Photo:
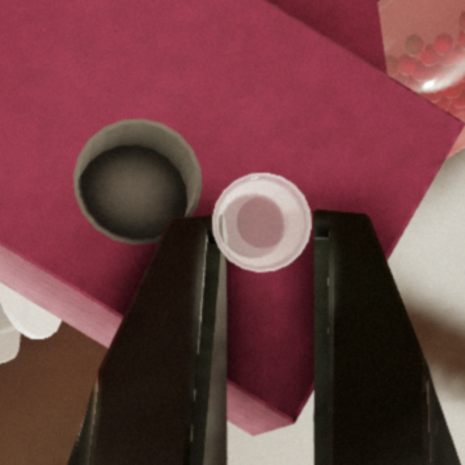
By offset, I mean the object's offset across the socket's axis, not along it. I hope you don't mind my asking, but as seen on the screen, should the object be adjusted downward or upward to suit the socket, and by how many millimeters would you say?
Upward, 4.3 mm

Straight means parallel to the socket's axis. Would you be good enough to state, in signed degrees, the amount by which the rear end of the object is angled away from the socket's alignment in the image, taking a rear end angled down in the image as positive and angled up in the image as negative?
+9°

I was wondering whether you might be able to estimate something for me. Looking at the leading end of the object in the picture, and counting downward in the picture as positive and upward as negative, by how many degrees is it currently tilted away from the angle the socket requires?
-9°

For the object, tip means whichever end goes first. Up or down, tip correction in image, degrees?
Down 9°

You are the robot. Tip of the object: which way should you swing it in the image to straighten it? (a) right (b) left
b

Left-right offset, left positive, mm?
-10.6 mm

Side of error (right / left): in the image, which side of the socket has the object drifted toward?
Right
